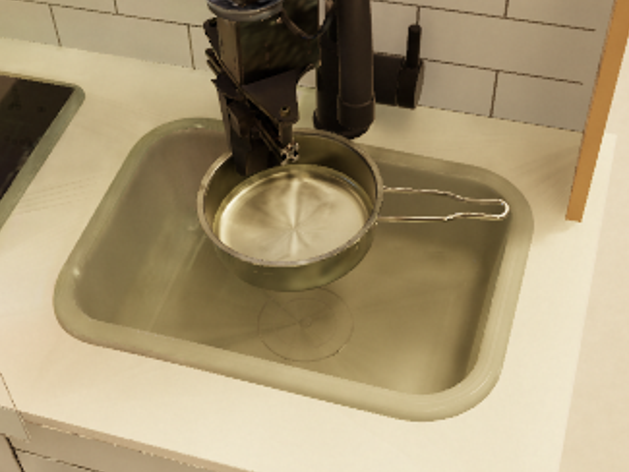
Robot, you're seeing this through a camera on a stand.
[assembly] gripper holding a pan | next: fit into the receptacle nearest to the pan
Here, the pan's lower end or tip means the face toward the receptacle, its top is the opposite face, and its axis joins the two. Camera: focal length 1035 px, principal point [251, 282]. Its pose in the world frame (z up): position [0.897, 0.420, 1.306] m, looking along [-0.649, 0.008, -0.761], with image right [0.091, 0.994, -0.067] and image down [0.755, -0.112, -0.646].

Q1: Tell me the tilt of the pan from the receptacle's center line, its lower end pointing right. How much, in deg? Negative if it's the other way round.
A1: 4
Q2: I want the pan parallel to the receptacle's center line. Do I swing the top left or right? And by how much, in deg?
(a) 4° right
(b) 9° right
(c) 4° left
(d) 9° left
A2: a
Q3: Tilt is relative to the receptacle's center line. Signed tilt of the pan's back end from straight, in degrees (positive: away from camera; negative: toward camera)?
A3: -2°
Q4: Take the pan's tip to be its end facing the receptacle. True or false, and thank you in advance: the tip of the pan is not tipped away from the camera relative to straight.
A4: False
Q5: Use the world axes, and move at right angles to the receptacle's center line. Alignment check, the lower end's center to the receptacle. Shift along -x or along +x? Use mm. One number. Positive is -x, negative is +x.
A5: -2.1
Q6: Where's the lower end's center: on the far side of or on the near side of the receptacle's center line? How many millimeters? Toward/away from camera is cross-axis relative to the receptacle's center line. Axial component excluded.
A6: Far side, 2.1 mm
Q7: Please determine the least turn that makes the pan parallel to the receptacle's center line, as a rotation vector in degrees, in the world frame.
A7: [-4, -2, 0]
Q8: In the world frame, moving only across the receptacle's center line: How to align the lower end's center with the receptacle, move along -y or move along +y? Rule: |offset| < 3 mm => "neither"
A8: neither
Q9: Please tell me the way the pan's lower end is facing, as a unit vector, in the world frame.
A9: [-0.03, 0.06, -1.00]
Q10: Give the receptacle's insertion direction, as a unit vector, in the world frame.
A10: [0.00, 0.00, -1.00]
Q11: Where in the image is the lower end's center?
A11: [294, 230]
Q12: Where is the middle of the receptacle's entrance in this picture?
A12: [295, 243]
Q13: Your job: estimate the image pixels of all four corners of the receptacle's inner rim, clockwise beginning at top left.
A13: [163, 117], [524, 181], [469, 409], [51, 310]
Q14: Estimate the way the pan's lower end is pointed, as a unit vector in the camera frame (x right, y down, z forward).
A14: [0.13, 0.62, 0.78]
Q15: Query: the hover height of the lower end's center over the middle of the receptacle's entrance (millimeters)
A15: 8.8 mm
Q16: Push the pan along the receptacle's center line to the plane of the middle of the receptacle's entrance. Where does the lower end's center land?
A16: [294, 241]
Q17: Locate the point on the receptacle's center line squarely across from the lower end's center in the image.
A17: [295, 233]
